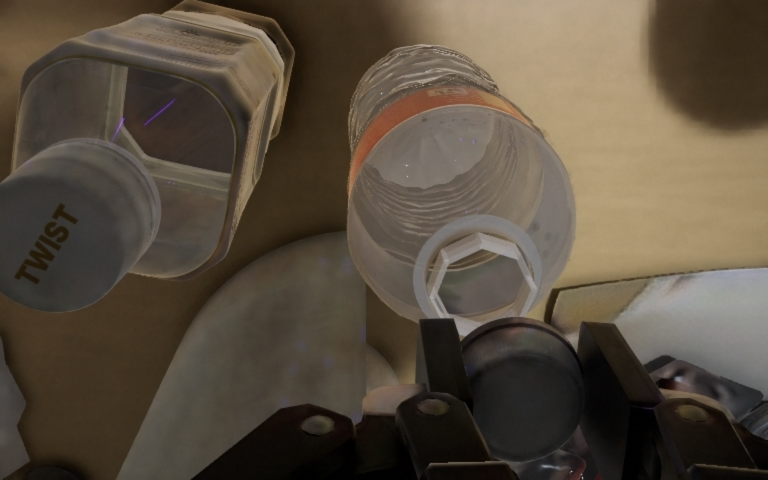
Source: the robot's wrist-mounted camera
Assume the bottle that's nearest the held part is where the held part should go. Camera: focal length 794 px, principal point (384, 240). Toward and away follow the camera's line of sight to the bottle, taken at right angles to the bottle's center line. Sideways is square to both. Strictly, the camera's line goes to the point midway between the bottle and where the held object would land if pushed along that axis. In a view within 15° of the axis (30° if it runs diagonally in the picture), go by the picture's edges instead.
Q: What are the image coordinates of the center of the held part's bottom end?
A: (512, 381)
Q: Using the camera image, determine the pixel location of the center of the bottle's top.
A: (483, 293)
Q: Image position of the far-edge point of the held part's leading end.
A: (533, 438)
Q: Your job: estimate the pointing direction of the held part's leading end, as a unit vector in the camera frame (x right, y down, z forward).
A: [-0.01, -0.31, 0.95]
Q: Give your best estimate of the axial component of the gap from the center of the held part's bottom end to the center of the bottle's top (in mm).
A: 17 mm
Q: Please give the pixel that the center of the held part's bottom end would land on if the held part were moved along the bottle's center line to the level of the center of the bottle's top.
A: (499, 343)
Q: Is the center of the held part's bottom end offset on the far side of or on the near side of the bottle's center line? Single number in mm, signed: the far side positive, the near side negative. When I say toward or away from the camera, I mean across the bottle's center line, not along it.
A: 14
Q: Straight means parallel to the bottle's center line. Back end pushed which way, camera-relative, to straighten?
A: Away from the camera.
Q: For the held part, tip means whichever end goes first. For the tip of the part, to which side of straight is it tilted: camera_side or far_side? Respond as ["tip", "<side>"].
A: ["tip", "far_side"]
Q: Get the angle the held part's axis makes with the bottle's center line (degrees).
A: 3 degrees
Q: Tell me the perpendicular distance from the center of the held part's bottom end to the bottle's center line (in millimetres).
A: 14 mm
